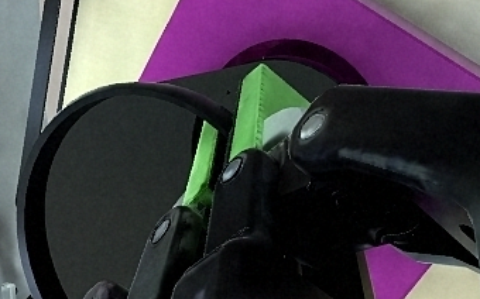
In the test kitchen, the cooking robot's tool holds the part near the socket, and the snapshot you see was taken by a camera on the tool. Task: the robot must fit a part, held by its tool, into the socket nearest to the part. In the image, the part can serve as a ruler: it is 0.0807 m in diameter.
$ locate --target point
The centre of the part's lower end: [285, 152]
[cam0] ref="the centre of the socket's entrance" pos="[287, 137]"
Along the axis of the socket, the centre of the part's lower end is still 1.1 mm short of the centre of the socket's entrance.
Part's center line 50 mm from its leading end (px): [230, 189]
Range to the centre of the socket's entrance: 21.2 cm
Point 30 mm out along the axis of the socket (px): [257, 155]
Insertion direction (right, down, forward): [0.38, -0.08, 0.92]
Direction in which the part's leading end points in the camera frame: [0.38, -0.08, 0.92]
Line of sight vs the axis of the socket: 24°
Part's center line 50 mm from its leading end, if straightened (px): [230, 189]
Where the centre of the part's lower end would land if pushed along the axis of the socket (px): [286, 152]

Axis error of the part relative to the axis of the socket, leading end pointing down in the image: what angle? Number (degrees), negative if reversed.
0

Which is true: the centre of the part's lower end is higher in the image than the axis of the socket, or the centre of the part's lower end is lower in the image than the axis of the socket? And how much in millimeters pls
Lower, 6.2 mm

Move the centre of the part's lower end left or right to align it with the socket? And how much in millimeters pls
Right, 0.1 mm
